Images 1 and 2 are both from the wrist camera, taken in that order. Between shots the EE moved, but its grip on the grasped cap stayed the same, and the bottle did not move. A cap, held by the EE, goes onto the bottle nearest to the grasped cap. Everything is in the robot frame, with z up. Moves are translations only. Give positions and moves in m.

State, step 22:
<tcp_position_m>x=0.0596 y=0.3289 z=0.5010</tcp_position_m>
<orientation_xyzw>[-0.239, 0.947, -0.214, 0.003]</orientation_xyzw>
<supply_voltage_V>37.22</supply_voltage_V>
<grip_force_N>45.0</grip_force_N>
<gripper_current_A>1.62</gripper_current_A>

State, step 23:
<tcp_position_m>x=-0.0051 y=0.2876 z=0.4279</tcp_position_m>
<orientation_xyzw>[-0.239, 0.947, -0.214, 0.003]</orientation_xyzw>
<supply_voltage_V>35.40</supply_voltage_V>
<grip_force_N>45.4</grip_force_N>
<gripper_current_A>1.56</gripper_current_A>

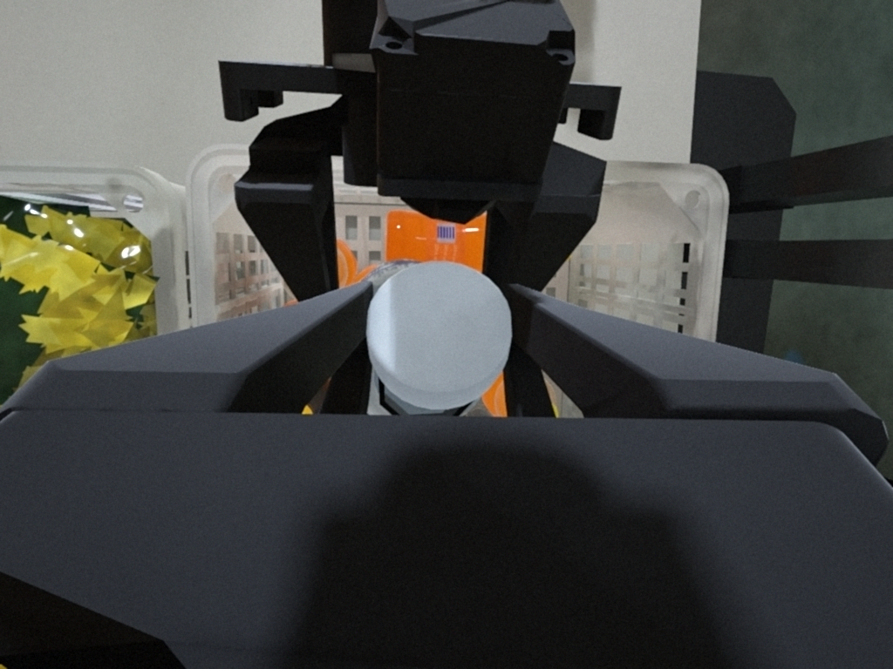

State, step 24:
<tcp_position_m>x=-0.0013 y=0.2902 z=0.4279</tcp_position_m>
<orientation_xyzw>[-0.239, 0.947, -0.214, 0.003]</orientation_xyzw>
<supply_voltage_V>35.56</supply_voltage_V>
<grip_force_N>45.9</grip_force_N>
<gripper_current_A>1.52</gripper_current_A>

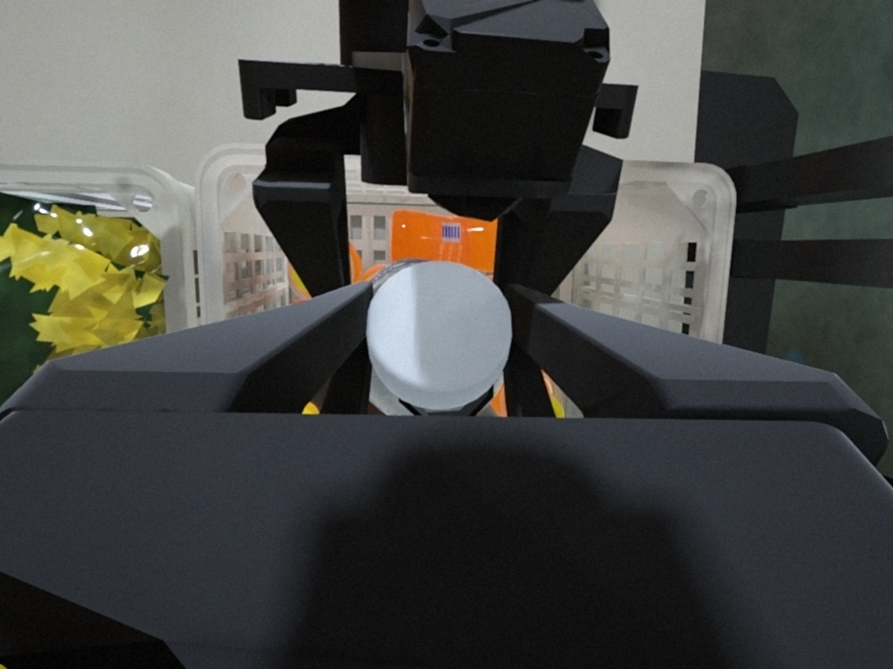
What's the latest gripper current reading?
1.52 A
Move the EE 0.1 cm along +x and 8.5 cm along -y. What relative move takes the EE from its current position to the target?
x=0.0010 y=-0.0850 z=0.0000
